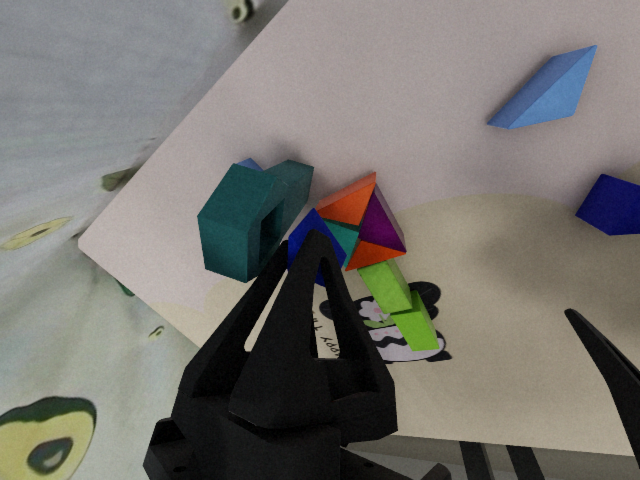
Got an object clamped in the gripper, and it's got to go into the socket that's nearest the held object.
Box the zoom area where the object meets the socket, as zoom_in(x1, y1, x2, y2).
zoom_in(250, 180, 370, 300)
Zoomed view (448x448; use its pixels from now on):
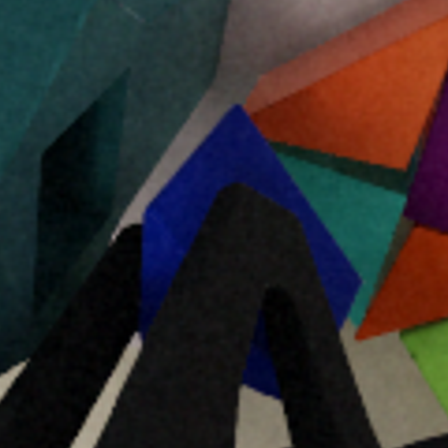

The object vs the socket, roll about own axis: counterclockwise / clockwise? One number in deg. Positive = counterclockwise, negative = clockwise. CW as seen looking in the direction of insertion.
+8

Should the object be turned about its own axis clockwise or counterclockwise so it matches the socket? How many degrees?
clockwise, 8°

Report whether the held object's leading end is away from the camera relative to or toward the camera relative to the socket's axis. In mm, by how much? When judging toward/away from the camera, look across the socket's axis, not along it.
away, 2.3 mm

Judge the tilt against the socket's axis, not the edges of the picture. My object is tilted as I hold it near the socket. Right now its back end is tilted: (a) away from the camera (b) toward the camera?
b

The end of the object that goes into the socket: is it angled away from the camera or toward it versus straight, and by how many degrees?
Away from the camera, 7°
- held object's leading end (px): (185, 220)
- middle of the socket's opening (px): (82, 189)
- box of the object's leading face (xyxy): [137, 99, 233, 342]
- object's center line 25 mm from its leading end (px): (340, 281)
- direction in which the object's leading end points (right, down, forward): [-0.91, -0.35, 0.21]
